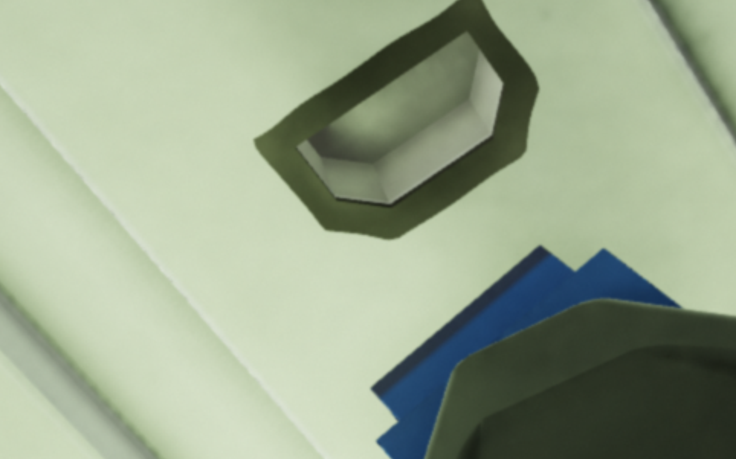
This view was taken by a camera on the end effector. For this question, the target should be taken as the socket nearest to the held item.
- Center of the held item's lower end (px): [484, 351]
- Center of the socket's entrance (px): [412, 131]
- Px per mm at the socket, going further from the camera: 10.5
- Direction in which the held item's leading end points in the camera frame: [-0.46, -0.34, 0.82]
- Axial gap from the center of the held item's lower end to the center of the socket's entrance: 31.8 mm
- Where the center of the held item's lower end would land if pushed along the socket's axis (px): [414, 201]
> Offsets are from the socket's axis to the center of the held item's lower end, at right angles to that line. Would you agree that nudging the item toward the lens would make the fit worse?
No
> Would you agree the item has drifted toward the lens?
No
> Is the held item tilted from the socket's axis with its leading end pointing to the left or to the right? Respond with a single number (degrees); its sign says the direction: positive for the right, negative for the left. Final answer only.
-11
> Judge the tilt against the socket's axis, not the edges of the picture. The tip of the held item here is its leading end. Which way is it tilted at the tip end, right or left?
left
